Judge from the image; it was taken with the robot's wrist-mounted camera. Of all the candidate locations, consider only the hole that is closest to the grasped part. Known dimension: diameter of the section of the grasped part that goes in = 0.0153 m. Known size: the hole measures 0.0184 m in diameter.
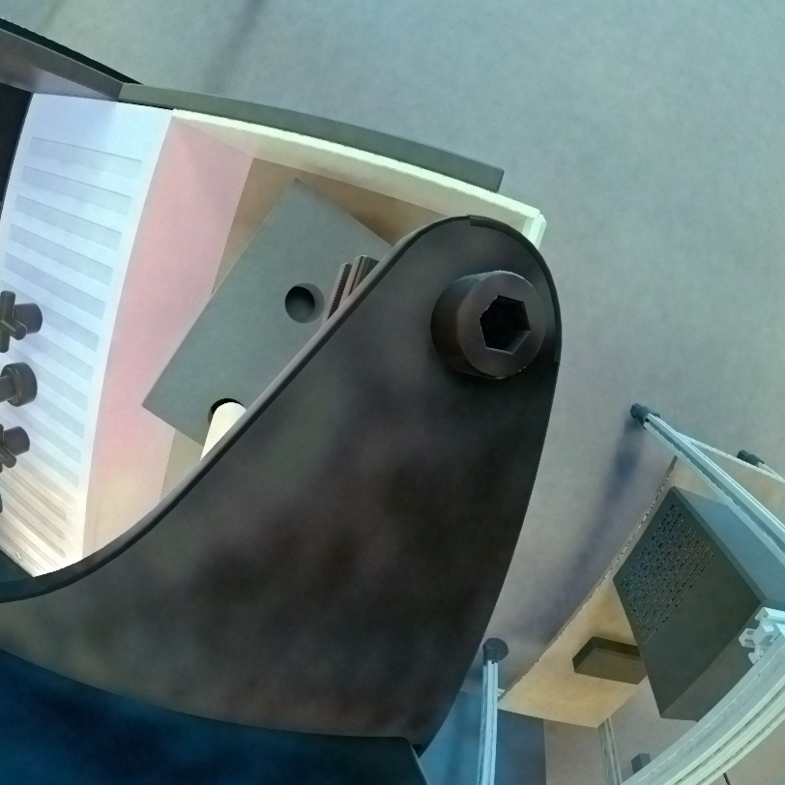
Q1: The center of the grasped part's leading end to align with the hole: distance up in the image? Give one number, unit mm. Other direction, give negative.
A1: -4.3

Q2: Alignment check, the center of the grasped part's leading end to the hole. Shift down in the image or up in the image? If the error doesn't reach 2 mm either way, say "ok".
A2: down
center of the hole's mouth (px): [227, 417]
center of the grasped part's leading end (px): [231, 420]
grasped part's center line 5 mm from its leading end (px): [231, 423]
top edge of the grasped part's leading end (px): [230, 402]
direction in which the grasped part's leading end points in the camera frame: [-0.14, -0.01, 0.99]
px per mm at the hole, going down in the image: 2.1
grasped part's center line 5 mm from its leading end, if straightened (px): [231, 423]
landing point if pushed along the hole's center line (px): [231, 408]
